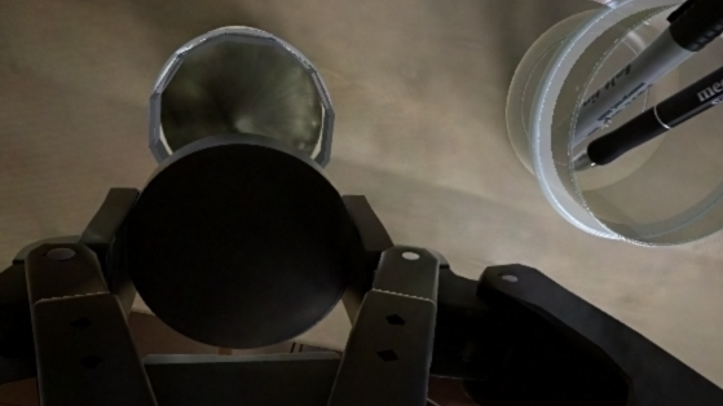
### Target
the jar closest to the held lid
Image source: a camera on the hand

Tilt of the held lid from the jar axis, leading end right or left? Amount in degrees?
Left, 1 deg

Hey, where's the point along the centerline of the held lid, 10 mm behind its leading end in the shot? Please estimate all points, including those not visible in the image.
(243, 249)

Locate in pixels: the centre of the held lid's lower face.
(243, 233)

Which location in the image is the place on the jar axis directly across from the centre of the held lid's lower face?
(242, 137)

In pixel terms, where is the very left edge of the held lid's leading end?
(132, 232)

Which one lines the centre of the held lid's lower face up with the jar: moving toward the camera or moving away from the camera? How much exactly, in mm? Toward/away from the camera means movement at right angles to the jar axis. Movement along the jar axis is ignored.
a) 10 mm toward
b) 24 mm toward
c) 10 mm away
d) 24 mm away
b

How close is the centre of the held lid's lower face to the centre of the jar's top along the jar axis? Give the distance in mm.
Can't tell exactly when looking along the axis: about 2 to 18 mm. A side view would settle it.

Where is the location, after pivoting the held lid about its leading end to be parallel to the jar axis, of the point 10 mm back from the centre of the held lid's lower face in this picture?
(242, 249)

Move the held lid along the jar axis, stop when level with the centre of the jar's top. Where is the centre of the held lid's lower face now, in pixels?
(243, 222)

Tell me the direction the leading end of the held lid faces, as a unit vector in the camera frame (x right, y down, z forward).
[-0.15, -0.32, 0.93]

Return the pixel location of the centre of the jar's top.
(242, 130)
